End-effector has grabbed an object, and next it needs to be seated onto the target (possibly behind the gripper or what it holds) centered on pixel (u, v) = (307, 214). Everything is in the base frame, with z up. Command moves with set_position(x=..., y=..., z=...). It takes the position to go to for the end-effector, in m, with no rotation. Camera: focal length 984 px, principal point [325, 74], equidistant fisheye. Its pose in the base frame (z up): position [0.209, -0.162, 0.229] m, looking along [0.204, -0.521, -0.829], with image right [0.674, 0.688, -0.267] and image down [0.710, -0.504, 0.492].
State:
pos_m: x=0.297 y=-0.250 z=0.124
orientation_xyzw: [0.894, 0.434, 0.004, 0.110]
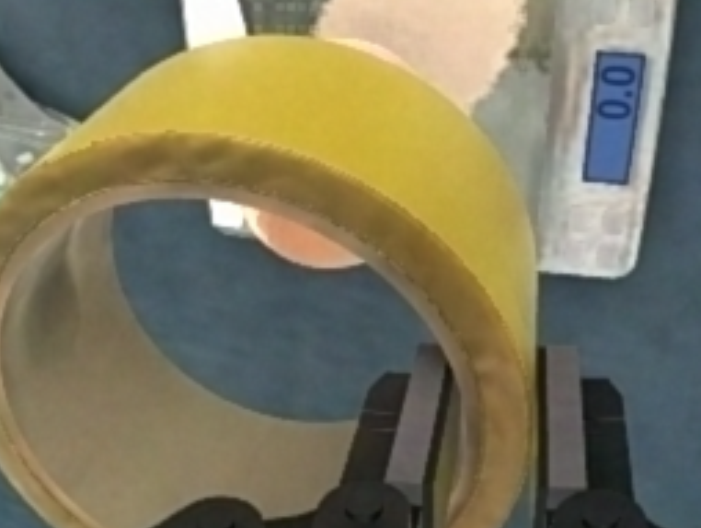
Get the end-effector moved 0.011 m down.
set_position(x=0.297, y=-0.250, z=0.113)
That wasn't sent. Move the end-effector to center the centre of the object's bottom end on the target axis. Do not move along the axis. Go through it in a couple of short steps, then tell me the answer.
Now at x=0.297 y=-0.250 z=0.124
Move by x=-0.003 y=0.002 z=0.000
x: 0.297 - 0.003 = 0.294
y: -0.250 + 0.002 = -0.248
z: 0.124 + 0.000 = 0.124
So: set_position(x=0.294, y=-0.248, z=0.124)
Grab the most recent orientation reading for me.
[0.894, 0.434, 0.004, 0.110]
